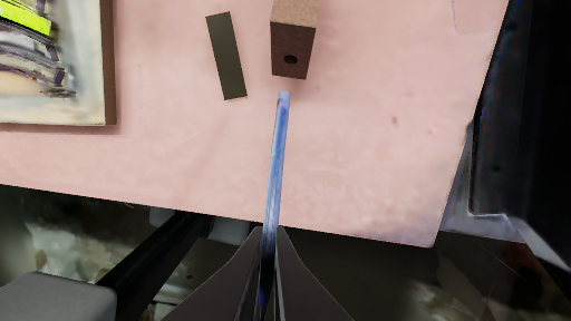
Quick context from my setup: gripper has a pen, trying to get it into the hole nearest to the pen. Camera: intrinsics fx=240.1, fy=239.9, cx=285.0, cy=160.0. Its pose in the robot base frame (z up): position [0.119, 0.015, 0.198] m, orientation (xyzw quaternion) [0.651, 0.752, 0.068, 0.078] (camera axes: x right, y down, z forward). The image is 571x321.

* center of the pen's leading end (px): (284, 94)
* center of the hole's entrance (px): (290, 59)
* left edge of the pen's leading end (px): (277, 93)
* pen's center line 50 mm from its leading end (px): (276, 175)
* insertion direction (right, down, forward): [0.14, -0.95, 0.27]
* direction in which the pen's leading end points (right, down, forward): [0.08, -0.94, 0.34]
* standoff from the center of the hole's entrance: 0.0224 m
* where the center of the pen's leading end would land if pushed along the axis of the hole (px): (289, 62)
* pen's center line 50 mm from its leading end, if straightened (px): (271, 176)
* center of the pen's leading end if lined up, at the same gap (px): (285, 91)
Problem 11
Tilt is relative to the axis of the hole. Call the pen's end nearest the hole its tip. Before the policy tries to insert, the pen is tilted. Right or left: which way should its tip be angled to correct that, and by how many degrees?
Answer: Right, 3 degrees
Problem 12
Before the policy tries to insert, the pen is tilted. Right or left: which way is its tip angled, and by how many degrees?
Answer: Left, 3 degrees
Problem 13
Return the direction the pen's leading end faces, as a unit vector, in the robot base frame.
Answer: [-0.85, -0.05, -0.52]
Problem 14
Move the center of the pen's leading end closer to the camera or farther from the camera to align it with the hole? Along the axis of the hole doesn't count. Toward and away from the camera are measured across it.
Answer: closer
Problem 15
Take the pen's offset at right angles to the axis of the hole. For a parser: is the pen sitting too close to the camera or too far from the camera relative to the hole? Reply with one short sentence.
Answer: It is too far from the camera.
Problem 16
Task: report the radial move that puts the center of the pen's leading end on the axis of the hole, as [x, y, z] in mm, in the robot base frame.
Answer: [-1.4, 0.6, 2.7]
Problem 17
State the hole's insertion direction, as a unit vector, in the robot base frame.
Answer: [-0.89, 0.00, -0.46]
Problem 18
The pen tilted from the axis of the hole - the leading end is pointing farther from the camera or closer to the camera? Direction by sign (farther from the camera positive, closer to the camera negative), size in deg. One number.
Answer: +4
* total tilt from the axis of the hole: 5 deg
